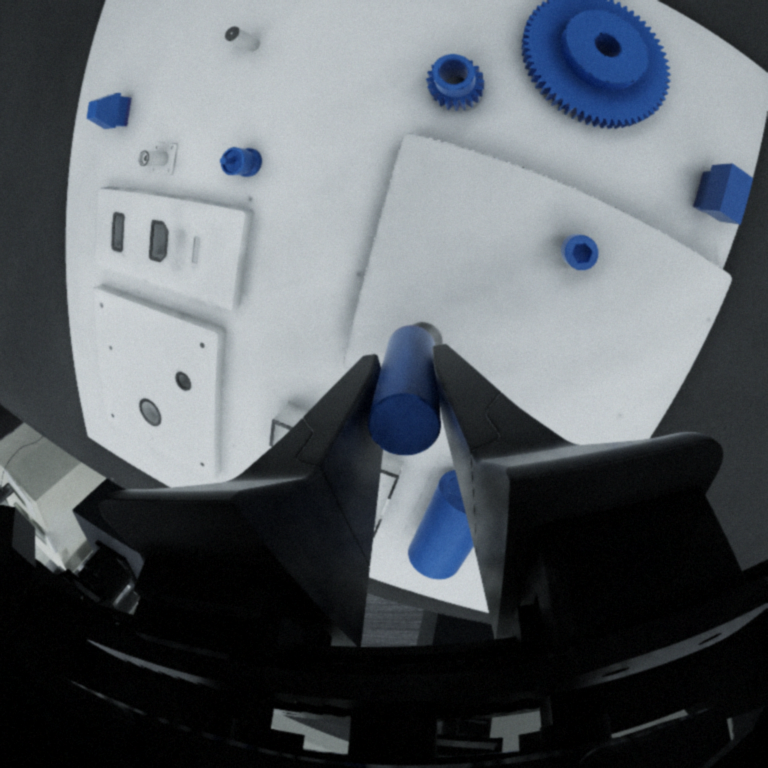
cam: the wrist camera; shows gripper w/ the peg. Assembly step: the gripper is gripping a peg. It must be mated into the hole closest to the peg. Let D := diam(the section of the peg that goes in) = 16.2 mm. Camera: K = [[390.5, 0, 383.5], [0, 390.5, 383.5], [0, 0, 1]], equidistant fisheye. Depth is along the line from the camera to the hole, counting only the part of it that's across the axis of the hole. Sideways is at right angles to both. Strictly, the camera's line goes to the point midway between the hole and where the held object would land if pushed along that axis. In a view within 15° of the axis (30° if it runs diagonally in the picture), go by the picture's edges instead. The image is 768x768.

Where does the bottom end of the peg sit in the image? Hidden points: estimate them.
(411, 347)
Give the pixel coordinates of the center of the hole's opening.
(422, 341)
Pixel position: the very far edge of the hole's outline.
(415, 358)
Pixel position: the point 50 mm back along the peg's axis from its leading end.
(407, 426)
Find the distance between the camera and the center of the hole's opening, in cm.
16.5 cm
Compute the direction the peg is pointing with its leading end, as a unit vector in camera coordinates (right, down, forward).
[0.08, -0.43, 0.90]
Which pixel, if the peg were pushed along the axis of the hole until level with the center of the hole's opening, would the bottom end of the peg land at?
(424, 319)
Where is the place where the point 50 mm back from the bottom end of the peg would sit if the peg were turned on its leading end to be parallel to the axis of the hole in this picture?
(373, 425)
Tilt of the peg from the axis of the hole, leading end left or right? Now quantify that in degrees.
Left, 8°
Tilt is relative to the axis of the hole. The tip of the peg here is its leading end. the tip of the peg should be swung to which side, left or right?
right
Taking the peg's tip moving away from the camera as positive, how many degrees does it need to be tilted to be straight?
-4°
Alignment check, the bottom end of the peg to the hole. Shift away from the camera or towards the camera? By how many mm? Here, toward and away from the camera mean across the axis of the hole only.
Away, 9.1 mm
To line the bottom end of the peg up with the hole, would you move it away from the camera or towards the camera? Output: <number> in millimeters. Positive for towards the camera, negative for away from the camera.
-9.1
